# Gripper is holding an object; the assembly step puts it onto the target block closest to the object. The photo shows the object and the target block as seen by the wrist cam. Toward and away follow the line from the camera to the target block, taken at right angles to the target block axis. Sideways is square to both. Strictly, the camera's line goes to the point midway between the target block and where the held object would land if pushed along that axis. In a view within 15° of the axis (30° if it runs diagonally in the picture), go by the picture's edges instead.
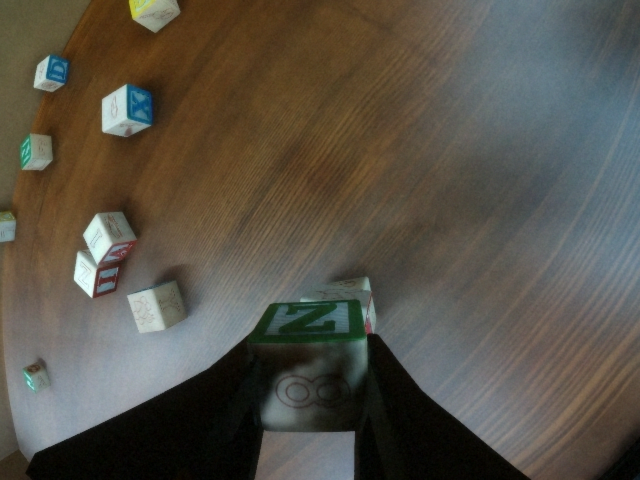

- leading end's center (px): x=317, y=341
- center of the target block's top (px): x=329, y=333
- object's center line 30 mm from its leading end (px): x=309, y=391
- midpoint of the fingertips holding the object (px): x=317, y=345
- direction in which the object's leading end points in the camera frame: [0.06, -0.14, 0.99]
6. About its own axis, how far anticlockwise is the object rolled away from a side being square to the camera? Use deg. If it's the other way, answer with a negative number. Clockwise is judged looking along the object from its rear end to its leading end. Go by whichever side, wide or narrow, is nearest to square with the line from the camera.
12
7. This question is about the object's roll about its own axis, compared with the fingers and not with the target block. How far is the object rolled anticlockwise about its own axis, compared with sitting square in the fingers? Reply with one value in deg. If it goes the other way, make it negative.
9
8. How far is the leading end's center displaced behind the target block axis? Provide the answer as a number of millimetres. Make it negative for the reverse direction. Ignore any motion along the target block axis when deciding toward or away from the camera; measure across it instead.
-10.2
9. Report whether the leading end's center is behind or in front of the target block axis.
in front
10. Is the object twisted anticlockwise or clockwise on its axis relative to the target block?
anticlockwise
